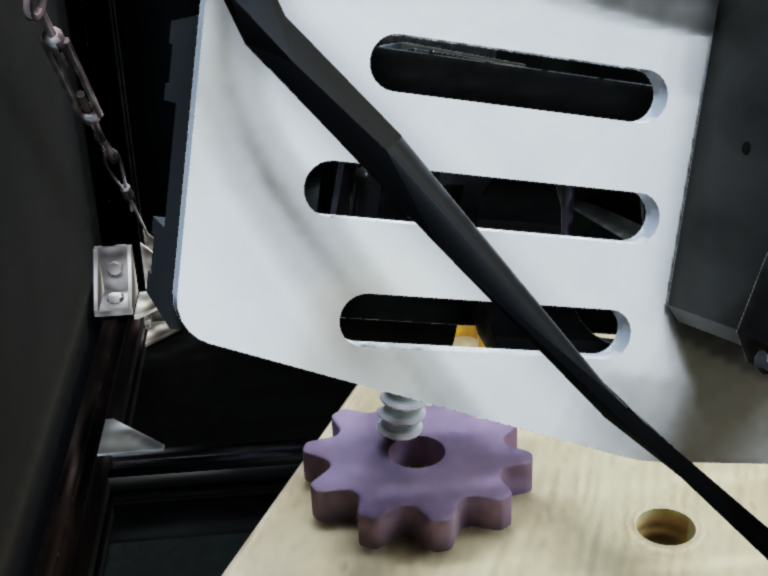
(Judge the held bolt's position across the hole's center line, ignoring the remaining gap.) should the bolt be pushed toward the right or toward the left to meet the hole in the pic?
toward the right
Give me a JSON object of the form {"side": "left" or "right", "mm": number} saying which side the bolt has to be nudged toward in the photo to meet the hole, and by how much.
{"side": "right", "mm": 4.2}
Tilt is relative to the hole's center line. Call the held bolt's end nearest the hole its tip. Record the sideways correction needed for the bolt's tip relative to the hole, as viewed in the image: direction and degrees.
Right, 12°
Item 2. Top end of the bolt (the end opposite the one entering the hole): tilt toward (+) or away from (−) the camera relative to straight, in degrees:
-2°
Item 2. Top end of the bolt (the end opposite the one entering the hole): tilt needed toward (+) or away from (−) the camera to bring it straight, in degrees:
2°
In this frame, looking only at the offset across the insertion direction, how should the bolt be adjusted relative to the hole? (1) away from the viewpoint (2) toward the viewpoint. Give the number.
2
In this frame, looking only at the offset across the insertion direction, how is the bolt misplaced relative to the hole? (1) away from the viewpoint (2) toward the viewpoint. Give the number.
1
